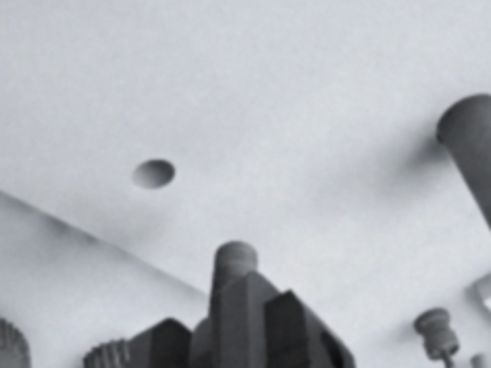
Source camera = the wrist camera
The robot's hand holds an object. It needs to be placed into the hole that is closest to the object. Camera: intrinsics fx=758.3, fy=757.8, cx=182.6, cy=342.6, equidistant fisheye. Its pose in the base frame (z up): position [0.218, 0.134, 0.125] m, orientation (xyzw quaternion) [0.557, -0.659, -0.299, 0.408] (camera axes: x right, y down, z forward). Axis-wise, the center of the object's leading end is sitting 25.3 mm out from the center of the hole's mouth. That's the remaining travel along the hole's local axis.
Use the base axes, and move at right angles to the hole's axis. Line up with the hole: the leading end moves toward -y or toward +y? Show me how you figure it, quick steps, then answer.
Move to the right ≈ -11.3 mm, along [0.14, -0.99, 0.00]
Move further from the camera ≈ 0.3 mm, along [-0.99, -0.14, 0.00]
y: -11.3 × -0.99 + 0.3 × -0.14 = 11.1 mm
Answer: +y
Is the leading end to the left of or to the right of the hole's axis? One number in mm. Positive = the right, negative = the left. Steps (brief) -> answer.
Leading end at [236, 256], hole at [153, 175]
Gap along the axis ≈ 25.3 mm
Pushed straight in, it lands at [206, 159]
Its miss has a component of 55.3 px to the right
Scale that way ≈ 4.88 px/mm
Offset = 55.3 / 4.88 = 11.3 mm
Answer: +11.3
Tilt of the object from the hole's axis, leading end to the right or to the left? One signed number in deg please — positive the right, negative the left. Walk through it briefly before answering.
Leading end at [236, 256]
10 mm back along its center line: [233, 294]
If it were straight, that would be at [250, 300]
The difference has a component of 15.1 px to the left
At about 5.63 px/mm, that's 15.1 / 5.63 = 2.7 mm
Its rear end leans asin(2.7 / 10) = 16° that way, so its leading end points to the right
Answer: +16
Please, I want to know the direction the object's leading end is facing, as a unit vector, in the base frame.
[-0.19, -0.30, -0.93]
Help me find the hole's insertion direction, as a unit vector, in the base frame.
[0.00, 0.00, -1.00]
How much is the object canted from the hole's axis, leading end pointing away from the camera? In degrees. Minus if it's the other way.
+14
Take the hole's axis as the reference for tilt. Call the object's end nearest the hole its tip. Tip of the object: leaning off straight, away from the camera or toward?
Away
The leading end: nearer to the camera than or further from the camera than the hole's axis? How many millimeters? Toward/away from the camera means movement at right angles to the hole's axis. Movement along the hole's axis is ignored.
0.3 mm nearer
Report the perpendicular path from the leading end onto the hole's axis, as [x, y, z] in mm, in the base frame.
[-1.8, 11.2, 0.0]
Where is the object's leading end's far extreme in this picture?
[238, 271]
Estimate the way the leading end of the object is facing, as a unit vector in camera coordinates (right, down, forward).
[0.11, -0.76, 0.64]
